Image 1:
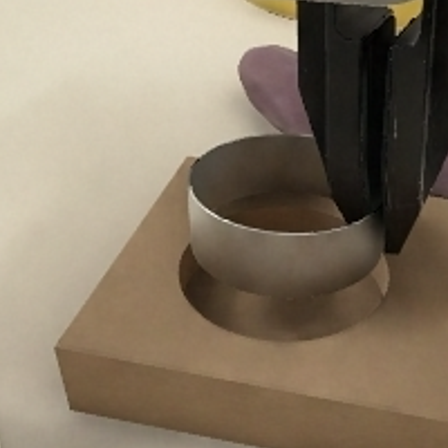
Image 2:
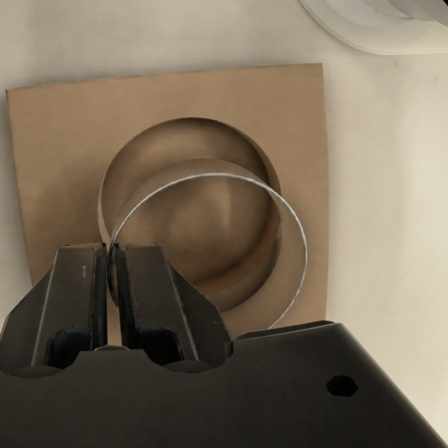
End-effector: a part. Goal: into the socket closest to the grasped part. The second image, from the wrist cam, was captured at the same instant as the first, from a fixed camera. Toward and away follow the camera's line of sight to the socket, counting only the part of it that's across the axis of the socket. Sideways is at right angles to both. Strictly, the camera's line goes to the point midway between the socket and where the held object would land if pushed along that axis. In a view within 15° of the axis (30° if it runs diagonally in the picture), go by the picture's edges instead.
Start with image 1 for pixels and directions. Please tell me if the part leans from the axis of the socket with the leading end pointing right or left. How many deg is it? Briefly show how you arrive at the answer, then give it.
Leading end at (288, 239)
10 mm back along its center line: (289, 205)
If it were straight, that would be at (289, 206)
The difference has a component of 0.1 px right
At about 4.17 px/mm, that's 0.1 / 4.17 = 0.0 mm
Its rear end leans asin(0.0 / 10) = 0° that way
Final answer: 0°
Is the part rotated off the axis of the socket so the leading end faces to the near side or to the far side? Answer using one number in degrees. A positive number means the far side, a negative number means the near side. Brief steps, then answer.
If it were straight, the part would be seen about 52° from end-on
It's seen about 56° from end-on
Its rear end leans 56 - 52 = 4° to the far side, so its leading end points to the near side
Final answer: -4
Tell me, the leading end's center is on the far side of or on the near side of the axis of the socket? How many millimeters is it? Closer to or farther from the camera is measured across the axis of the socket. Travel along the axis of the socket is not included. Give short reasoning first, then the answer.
Image 1: leading end at (288, 239), socket at (285, 267)
Image 2: leading end at (200, 244), socket at (191, 212)
Let g be the gap along the axis, d the offset away from image 1's camera, and s the offset to the right in image 1
s ≈ 0.5 mm
In image 1 it looks 7.0 mm out along the axis: 0.77 g + 0.64 d = 7.0
In image 2 it looks 9.1 mm out along the axis: 0.27 g + 0.96 d - 0.08 s = 9.1
Solving: g = 1.5 mm, d = 9.1 mm
Final answer: 9.1 mm to the far side
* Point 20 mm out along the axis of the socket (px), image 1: (287, 198)
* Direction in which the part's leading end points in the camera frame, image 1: [-0.08, 0.80, 0.59]
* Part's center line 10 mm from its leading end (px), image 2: (205, 260)
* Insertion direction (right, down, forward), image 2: [-0.03, -0.08, 1.00]
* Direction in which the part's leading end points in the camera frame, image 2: [-0.05, -0.14, 0.99]
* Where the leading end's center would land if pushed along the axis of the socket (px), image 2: (199, 243)
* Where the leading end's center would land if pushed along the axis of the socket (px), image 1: (288, 244)
